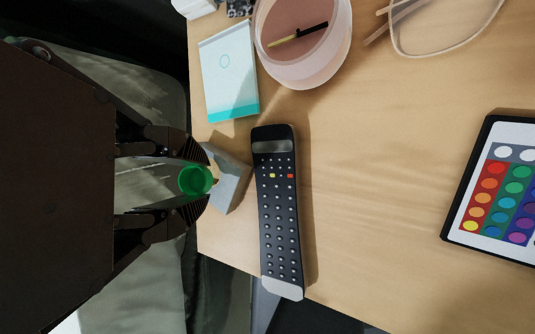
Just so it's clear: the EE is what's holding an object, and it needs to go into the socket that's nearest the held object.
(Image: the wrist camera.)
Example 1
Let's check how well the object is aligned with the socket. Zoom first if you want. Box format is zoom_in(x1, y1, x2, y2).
zoom_in(160, 130, 260, 230)
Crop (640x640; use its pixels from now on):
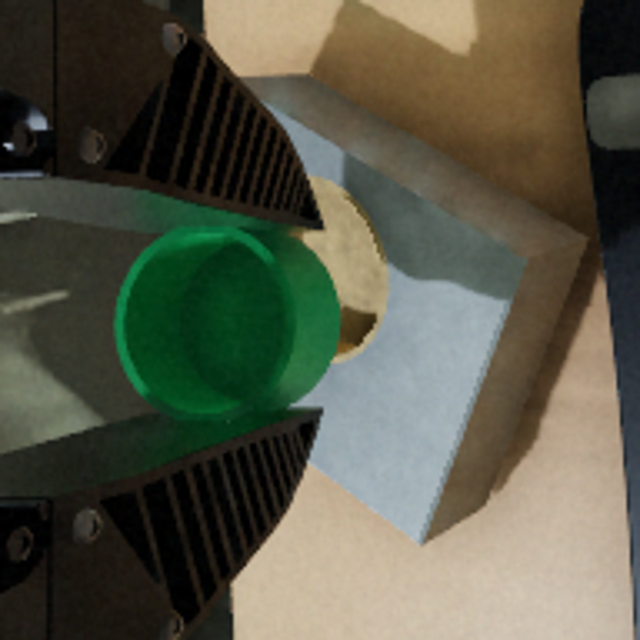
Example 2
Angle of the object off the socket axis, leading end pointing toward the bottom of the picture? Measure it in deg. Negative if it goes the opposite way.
7.5
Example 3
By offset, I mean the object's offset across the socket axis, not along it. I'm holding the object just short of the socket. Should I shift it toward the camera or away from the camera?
I should shift it away from the camera.
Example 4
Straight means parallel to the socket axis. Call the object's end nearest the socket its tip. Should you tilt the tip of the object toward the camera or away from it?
toward
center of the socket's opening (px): (312, 270)
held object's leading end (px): (259, 320)
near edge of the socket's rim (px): (378, 252)
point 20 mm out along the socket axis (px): (225, 292)
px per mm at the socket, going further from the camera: 4.1
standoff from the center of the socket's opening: 21 mm
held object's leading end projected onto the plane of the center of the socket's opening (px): (347, 294)
